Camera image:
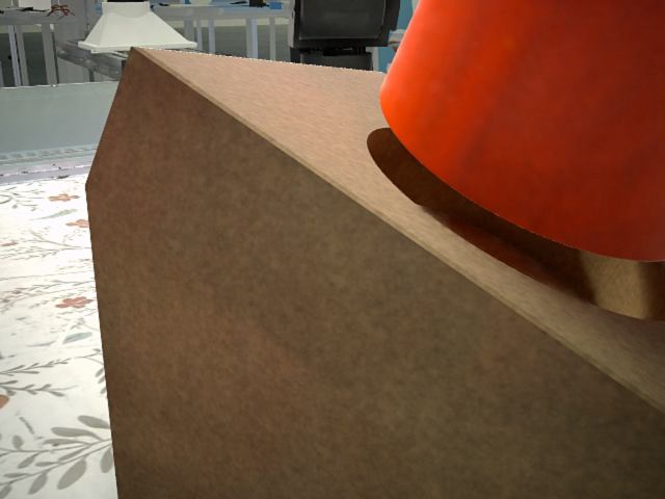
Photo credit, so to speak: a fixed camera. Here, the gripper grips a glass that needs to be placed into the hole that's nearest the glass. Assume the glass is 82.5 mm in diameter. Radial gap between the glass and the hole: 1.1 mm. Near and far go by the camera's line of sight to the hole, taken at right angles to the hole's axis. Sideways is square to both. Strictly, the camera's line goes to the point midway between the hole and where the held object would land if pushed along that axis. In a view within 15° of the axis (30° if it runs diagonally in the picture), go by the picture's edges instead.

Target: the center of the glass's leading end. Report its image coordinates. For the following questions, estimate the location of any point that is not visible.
(539, 153)
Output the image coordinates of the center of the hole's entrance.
(525, 212)
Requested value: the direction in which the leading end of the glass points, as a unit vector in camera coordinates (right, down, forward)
[-0.32, 0.78, 0.55]
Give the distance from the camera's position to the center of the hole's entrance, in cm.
19.8 cm
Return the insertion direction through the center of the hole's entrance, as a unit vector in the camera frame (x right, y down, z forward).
[-0.41, 0.83, 0.39]
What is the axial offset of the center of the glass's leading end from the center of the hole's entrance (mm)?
13.4 mm
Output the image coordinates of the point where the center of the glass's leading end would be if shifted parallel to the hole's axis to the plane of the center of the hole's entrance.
(511, 200)
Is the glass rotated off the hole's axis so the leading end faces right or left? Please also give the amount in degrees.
Right, 1 deg
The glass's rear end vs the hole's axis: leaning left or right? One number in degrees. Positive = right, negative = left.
-1
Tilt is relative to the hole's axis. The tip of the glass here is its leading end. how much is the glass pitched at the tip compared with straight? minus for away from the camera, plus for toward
-11°
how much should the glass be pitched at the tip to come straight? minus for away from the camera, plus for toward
+11°
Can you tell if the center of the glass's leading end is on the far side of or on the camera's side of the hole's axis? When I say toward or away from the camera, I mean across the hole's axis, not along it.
Far side
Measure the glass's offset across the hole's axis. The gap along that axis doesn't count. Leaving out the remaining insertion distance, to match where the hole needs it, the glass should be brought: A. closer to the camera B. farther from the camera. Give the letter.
A
